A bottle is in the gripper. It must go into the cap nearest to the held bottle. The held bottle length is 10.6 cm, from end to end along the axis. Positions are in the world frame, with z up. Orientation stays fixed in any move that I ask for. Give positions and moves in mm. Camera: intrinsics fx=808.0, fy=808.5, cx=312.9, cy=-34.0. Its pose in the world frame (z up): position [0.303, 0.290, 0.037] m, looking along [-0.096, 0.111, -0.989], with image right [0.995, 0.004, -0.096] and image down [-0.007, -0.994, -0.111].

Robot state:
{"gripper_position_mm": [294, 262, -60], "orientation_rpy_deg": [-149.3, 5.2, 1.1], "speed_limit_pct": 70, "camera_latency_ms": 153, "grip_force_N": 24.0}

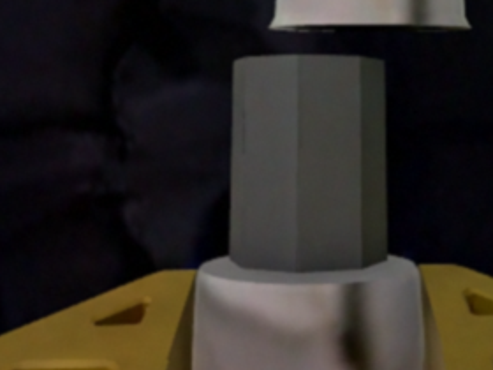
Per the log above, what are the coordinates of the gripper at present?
[294, 262, -60]
